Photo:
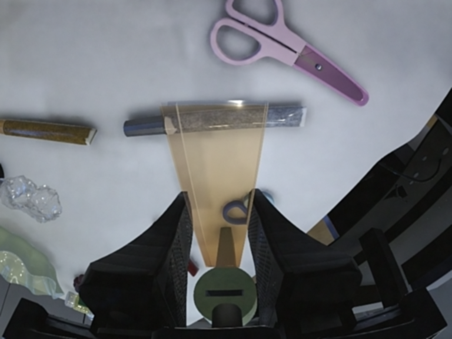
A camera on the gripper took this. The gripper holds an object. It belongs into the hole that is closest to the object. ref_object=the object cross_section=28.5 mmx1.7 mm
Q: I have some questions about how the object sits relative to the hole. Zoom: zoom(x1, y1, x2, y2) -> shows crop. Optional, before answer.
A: zoom(120, 150, 300, 330)
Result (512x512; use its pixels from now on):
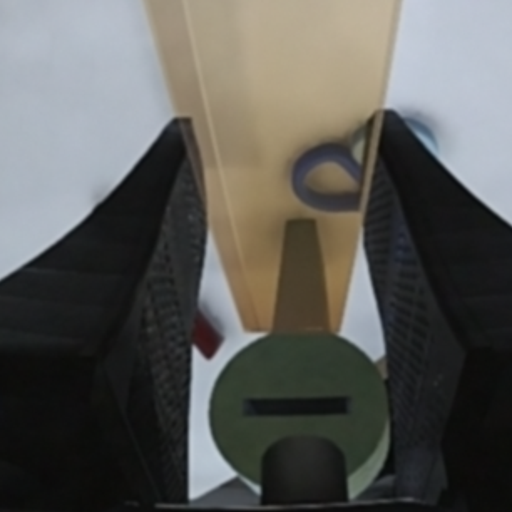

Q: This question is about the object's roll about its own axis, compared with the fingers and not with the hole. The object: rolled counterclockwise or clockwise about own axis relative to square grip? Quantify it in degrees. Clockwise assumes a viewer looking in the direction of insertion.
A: 2 deg clockwise

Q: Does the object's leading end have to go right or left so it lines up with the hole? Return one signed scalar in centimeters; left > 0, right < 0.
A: 0.69

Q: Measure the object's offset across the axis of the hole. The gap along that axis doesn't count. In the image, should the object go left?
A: Yes

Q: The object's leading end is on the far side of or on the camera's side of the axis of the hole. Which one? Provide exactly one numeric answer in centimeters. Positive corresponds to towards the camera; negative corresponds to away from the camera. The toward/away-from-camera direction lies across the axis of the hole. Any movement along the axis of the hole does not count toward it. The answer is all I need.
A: -1.27

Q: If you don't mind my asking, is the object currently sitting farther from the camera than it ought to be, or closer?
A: farther

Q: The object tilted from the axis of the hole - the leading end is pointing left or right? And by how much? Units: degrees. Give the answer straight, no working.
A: 3 deg left

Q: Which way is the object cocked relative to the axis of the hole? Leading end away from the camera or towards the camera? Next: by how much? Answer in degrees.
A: 12 deg away

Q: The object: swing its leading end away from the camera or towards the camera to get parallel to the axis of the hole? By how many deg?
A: 12 deg towards
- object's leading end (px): (291, 331)
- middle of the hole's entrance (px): (296, 406)
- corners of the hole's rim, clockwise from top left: (247, 399), (346, 397), (347, 413), (247, 415)
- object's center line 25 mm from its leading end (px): (290, 308)
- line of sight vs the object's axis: 14 deg
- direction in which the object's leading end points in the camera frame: [0.00, 0.62, 0.79]
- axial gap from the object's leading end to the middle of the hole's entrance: 3.04 cm
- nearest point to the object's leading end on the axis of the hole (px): (283, 375)
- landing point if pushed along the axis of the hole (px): (304, 367)
